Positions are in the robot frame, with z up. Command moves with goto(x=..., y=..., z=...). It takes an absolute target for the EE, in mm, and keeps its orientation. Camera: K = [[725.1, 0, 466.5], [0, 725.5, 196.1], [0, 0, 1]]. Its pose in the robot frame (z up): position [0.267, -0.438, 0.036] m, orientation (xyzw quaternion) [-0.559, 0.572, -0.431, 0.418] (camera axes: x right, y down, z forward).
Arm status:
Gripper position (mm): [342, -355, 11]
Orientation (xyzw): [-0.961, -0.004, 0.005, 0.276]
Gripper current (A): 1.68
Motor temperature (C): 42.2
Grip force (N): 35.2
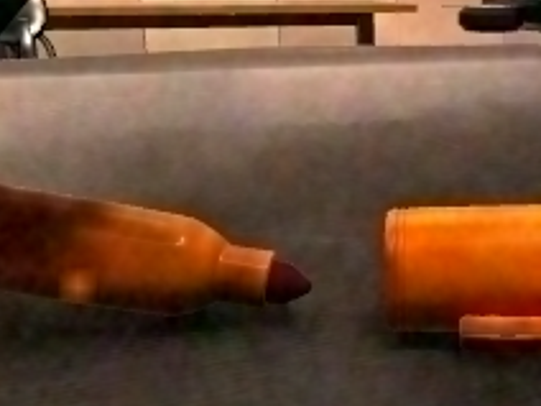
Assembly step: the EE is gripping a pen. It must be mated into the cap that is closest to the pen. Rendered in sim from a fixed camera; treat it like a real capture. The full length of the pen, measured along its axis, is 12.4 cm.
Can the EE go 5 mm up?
goto(x=342, y=-355, z=16)
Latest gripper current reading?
1.68 A
